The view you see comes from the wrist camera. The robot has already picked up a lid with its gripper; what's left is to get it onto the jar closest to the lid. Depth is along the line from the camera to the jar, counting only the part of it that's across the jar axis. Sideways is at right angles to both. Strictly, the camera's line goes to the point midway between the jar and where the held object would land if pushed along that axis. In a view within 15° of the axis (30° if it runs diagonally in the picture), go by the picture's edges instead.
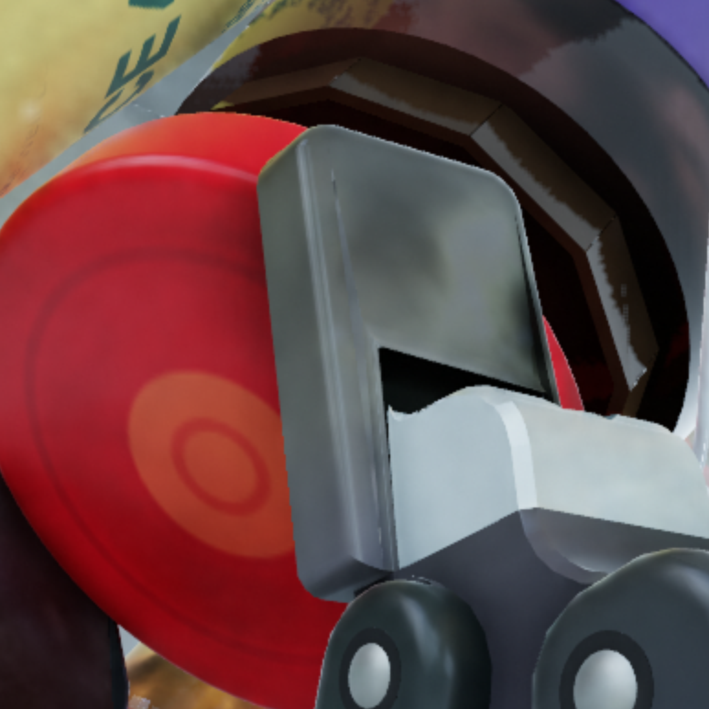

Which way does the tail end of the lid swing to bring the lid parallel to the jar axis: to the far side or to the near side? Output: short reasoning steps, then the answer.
If it were straight, the lid would be seen about 48° from end-on
It's seen about 45° from end-on
Its tail end leans 48 - 45 = 3° to the near side, so its leading end points to the far side
Answer: far side
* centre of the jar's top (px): (356, 337)
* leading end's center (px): (275, 409)
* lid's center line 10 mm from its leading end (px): (224, 461)
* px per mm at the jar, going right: 9.5
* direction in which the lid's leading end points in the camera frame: [0.59, -0.48, 0.65]
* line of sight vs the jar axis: 44 degrees
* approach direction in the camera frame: [0.62, -0.51, 0.60]
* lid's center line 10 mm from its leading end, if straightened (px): (221, 464)
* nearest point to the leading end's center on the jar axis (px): (280, 414)
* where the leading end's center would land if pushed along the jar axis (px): (351, 332)
